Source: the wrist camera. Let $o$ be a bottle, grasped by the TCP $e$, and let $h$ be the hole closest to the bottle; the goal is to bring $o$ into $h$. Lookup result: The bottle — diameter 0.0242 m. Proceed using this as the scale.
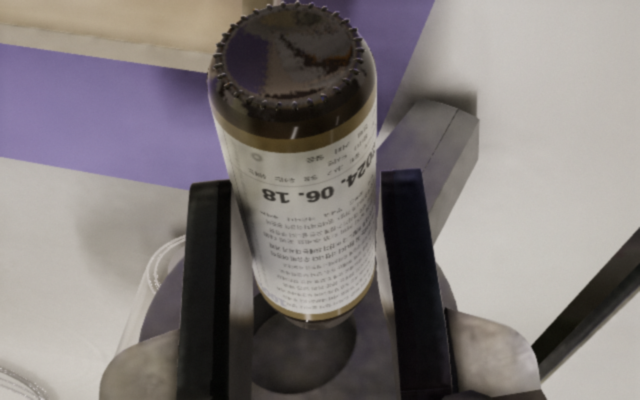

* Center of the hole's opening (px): (294, 333)
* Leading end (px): (317, 290)
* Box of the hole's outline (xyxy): [233, 279, 356, 393]
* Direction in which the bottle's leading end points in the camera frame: [0.05, 0.56, 0.82]
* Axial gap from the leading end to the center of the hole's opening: 11.2 mm
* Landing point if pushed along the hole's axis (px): (325, 314)
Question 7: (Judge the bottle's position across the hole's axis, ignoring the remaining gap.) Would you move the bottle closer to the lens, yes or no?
Yes
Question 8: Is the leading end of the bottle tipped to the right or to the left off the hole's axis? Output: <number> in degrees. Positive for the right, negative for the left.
-5
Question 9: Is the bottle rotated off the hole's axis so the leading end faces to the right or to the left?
Left
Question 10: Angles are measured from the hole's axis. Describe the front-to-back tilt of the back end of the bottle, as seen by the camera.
Leaning toward the camera
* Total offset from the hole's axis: 8.1 mm
